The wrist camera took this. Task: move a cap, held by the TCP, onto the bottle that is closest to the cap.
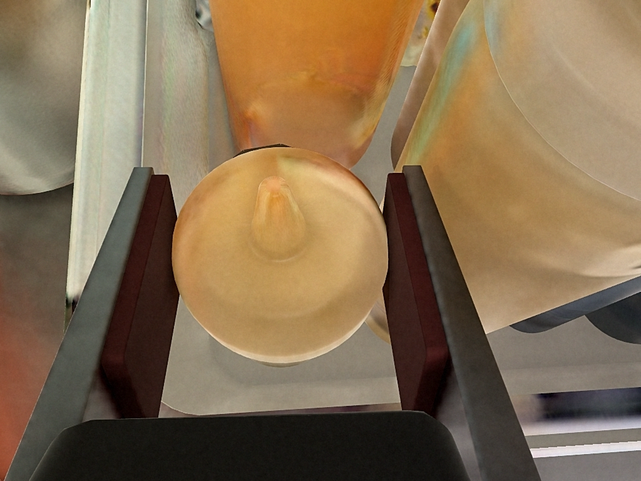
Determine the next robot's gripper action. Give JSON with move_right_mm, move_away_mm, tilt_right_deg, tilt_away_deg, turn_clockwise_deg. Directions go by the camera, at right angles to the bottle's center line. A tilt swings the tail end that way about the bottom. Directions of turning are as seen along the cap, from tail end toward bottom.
{"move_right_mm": -1.0, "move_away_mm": 16.2, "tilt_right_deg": 1, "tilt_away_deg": -1, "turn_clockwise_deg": 0}
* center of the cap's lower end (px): [283, 263]
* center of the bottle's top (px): [275, 211]
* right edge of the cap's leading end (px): [381, 255]
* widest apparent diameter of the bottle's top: 150 px
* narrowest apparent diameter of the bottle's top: 139 px
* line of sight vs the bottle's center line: 20°
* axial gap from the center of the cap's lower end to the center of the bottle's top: 12.2 mm
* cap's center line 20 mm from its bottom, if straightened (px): [281, 234]
